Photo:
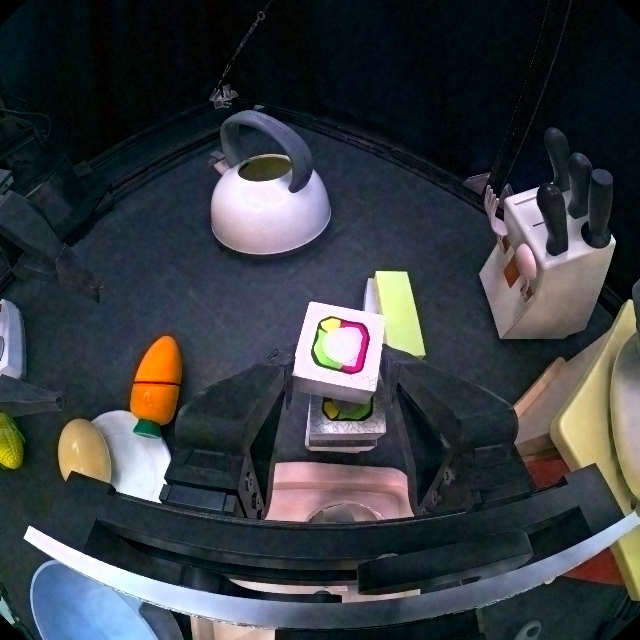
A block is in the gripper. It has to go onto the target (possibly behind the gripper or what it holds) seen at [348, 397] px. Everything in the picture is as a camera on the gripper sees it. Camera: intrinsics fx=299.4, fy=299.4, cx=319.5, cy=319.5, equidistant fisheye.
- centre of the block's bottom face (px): (337, 363)
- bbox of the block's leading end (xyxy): [293, 324, 376, 405]
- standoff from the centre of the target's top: 4 mm
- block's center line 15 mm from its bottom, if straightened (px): (339, 350)
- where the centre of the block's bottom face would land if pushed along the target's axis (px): (336, 366)
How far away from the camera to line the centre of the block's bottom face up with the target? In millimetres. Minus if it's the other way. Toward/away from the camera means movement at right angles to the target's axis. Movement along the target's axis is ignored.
-15
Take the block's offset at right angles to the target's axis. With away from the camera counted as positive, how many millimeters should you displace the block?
-15 mm
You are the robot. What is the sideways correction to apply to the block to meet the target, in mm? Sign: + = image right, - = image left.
+10 mm
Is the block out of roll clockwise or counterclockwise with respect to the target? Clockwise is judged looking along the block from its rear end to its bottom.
clockwise
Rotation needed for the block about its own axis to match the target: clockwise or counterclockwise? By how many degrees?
11.0° counterclockwise
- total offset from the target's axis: 18 mm
